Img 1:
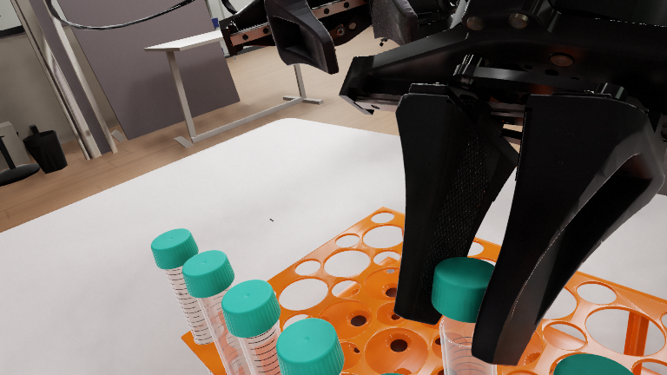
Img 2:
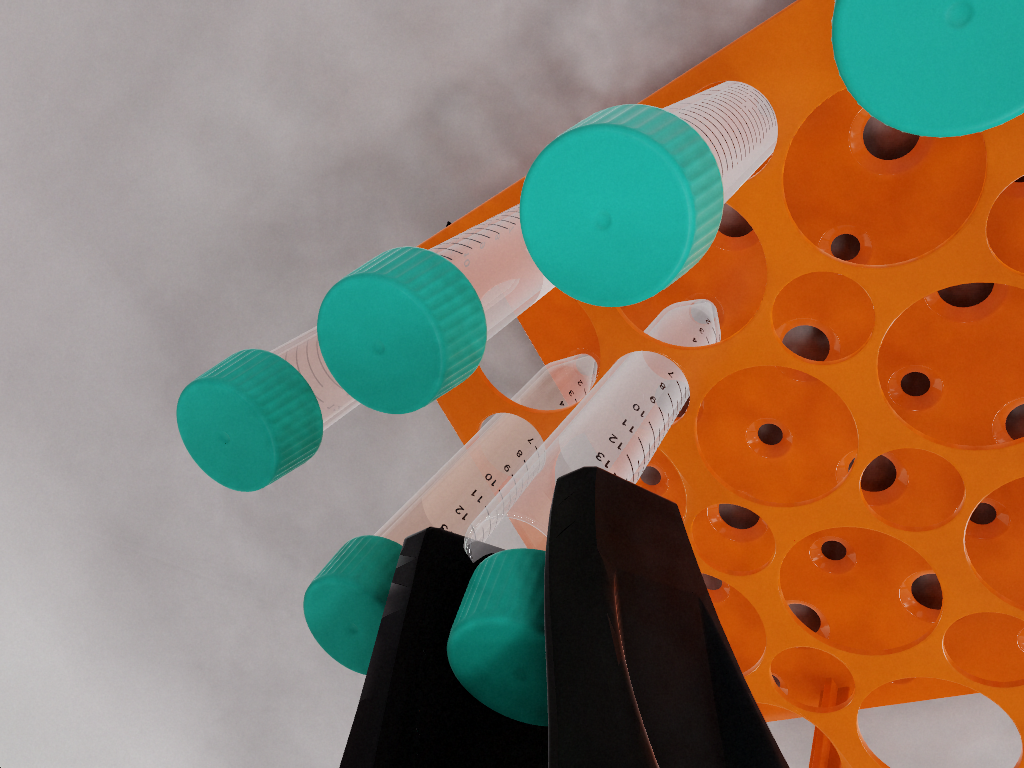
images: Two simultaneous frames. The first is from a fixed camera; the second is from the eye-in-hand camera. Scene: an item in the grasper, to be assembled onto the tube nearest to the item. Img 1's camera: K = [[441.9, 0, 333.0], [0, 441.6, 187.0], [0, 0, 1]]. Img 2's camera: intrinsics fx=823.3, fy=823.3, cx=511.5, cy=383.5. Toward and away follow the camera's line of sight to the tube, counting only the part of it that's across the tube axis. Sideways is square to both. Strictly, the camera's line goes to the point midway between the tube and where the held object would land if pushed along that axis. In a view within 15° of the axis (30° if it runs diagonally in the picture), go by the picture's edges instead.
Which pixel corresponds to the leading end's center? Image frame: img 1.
[466, 302]

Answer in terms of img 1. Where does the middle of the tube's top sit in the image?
[466, 327]

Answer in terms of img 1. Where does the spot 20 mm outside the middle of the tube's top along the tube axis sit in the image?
[463, 275]

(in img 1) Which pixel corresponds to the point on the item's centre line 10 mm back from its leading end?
[467, 274]

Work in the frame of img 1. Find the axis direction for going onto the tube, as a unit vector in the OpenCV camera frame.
[0.18, 0.89, 0.43]

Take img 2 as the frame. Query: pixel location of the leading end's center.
[546, 607]

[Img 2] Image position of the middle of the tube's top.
[516, 562]

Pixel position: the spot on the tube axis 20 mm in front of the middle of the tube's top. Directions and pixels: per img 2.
[446, 658]

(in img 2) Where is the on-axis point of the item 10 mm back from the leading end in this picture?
[522, 667]

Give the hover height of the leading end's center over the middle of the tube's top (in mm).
3.9 mm

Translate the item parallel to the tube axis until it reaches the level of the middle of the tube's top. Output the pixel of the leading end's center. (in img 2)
[557, 589]

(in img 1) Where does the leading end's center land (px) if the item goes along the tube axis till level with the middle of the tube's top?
[466, 312]

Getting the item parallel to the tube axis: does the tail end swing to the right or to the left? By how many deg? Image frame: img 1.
Left, 6 deg

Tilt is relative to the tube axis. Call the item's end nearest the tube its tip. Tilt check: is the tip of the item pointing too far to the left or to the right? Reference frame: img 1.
left

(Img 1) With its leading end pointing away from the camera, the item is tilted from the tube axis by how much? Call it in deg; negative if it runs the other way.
-8

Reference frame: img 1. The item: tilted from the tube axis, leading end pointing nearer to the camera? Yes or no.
Yes

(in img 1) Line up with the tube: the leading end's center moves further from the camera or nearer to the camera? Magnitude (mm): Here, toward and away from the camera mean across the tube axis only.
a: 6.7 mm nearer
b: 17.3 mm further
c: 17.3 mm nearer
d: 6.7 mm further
a

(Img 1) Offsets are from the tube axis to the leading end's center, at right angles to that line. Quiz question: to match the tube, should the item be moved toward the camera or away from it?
Toward it

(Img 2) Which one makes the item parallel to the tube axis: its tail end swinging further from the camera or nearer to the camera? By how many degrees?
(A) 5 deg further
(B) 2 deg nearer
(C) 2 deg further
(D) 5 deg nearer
D

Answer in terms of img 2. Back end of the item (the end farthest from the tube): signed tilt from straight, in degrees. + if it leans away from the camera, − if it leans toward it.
5°
